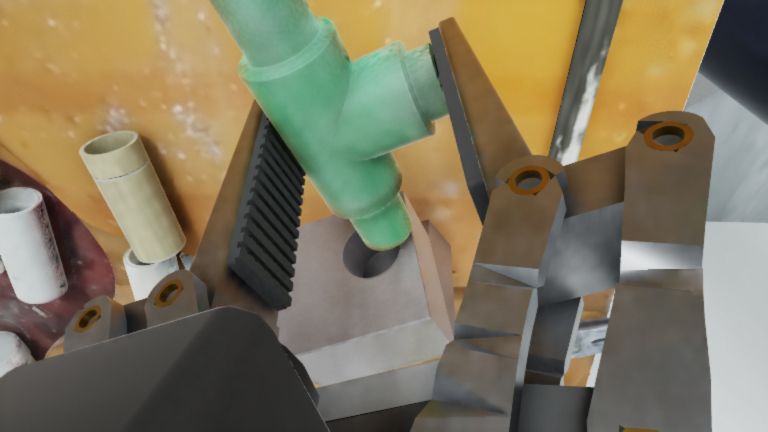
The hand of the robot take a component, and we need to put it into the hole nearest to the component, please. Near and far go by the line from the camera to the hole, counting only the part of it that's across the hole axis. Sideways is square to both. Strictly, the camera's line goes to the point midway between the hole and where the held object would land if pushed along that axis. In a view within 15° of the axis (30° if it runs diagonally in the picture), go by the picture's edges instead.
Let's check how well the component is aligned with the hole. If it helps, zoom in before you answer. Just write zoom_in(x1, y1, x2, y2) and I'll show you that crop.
zoom_in(270, 80, 510, 320)
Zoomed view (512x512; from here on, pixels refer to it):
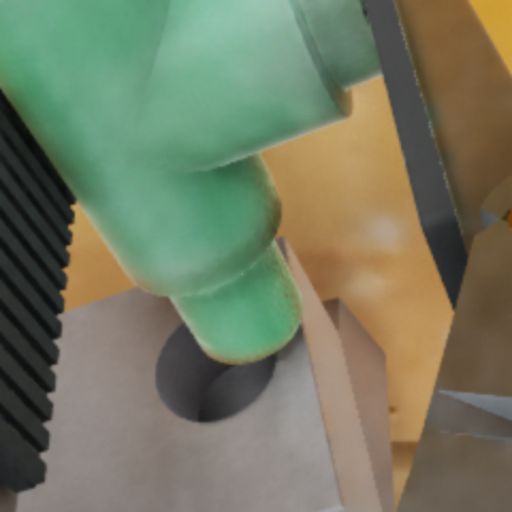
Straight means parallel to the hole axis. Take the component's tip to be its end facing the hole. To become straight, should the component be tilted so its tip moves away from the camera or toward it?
It should be tilted so its tip moves away from the camera.
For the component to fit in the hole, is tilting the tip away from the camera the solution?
Yes
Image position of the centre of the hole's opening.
[215, 362]
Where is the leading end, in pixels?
[250, 318]
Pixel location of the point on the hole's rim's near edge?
[247, 408]
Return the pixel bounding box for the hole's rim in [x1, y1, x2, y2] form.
[155, 306, 277, 422]
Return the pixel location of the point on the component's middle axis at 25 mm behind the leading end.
[197, 226]
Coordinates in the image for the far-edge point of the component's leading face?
[225, 286]
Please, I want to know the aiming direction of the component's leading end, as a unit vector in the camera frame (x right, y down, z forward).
[0.34, 0.60, 0.72]
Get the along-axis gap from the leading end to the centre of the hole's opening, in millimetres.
5.4
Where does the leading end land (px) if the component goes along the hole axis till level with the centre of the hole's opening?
[260, 333]
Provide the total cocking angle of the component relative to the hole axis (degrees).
6.3
